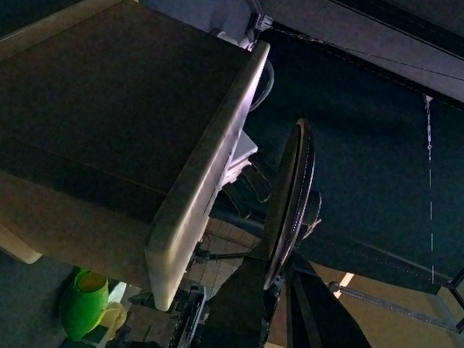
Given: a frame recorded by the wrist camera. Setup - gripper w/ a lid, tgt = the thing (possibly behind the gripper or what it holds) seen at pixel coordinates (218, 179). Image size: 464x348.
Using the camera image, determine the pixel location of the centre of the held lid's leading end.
(276, 196)
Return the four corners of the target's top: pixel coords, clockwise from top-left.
(272, 40), (231, 161), (166, 313), (170, 249)
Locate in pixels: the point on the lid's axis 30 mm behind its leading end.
(315, 206)
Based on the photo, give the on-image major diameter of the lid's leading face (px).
159 px
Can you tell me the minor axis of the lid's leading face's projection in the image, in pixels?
16 px
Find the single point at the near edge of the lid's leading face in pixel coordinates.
(286, 200)
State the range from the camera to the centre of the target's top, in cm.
18.5 cm
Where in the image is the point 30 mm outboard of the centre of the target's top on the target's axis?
(257, 194)
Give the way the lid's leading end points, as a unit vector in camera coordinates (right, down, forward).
[-0.97, -0.26, -0.01]
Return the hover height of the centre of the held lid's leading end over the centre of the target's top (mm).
44 mm
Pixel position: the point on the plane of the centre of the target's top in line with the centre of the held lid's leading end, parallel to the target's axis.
(220, 175)
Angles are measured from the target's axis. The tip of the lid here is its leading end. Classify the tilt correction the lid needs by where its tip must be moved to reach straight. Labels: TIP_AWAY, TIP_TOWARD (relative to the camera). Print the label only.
TIP_TOWARD
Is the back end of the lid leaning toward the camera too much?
Yes
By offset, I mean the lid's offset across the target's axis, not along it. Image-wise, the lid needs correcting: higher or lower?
Lower
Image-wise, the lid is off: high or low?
High
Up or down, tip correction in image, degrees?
Up 6°
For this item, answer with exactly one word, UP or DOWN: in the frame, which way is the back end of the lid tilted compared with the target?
UP
